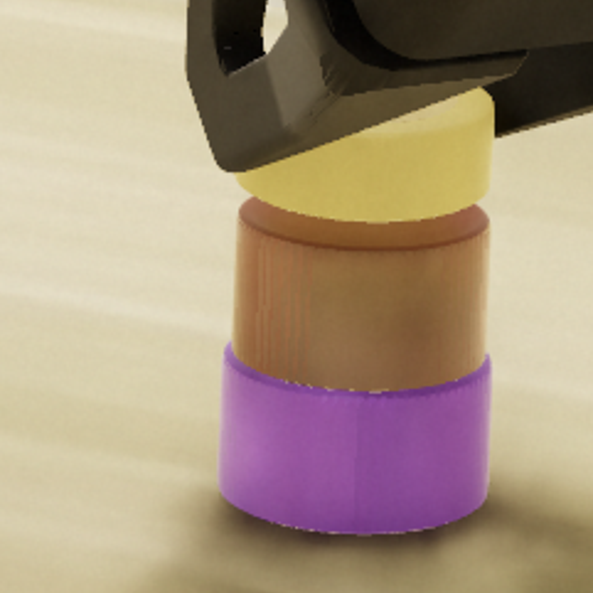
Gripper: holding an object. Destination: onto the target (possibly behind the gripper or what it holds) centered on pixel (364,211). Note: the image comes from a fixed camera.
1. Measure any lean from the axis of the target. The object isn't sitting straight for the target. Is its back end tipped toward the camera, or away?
Toward
